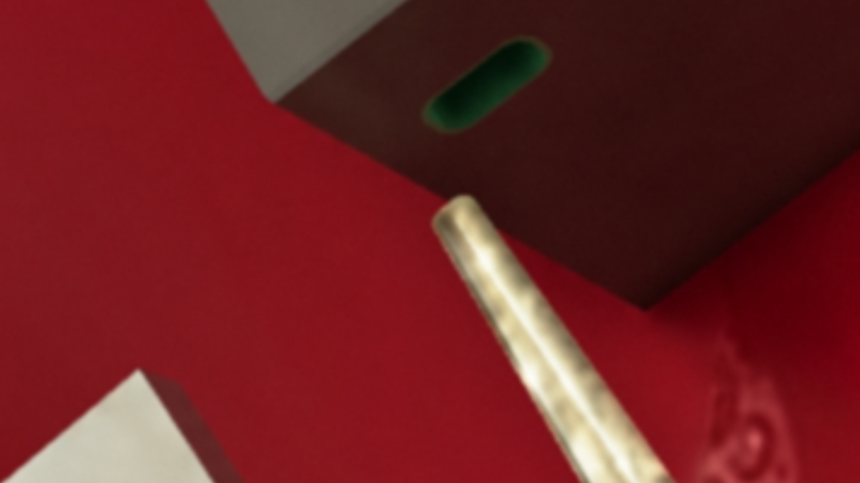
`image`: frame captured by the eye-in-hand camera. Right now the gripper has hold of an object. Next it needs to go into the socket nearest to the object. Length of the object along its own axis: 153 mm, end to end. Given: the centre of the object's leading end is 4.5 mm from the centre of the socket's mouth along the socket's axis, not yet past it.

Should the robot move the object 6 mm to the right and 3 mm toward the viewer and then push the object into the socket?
Not yet. Tilt the object's rear end 7° away from the viewer, pivoting on its leading end. Then make that move, and guide it straight in.
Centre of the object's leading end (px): (449, 207)
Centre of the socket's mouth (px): (487, 85)
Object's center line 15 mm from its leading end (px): (559, 376)
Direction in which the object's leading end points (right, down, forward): [-0.54, -0.72, 0.43]
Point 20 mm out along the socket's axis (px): (641, 326)
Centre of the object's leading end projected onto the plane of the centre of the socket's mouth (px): (416, 154)
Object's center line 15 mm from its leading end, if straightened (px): (563, 389)
